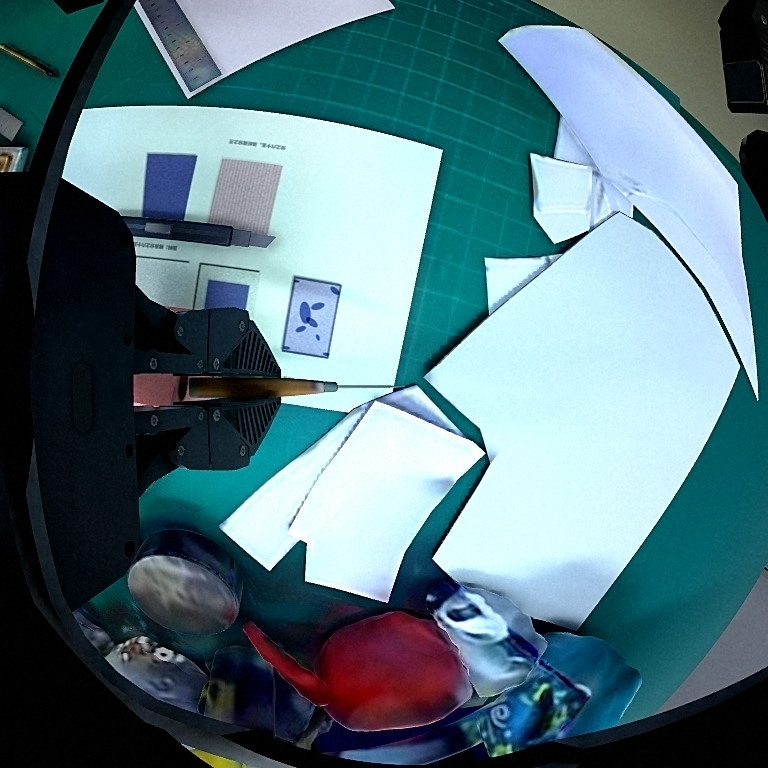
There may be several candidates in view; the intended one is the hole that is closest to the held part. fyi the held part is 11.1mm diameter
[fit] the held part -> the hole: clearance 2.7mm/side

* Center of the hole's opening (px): [183, 385]
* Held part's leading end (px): [188, 387]
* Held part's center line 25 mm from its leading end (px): [233, 387]
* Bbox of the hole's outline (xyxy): [178, 370, 187, 400]
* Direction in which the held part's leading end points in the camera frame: [-0.90, 0.00, -0.43]
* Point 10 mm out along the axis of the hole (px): [200, 388]
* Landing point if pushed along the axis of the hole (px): [183, 386]
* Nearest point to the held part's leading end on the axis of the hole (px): [189, 386]
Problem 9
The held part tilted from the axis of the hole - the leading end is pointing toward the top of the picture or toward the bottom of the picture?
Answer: Down
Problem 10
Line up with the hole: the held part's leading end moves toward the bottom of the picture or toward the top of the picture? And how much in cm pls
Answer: 0.1 cm up
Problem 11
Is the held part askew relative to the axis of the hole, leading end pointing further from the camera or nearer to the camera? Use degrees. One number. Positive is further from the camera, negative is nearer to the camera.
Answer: -13
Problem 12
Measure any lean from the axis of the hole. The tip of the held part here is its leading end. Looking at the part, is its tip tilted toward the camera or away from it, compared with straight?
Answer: toward
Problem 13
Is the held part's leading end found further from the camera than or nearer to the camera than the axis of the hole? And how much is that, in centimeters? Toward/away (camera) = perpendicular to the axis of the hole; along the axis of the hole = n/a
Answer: 0.0 cm
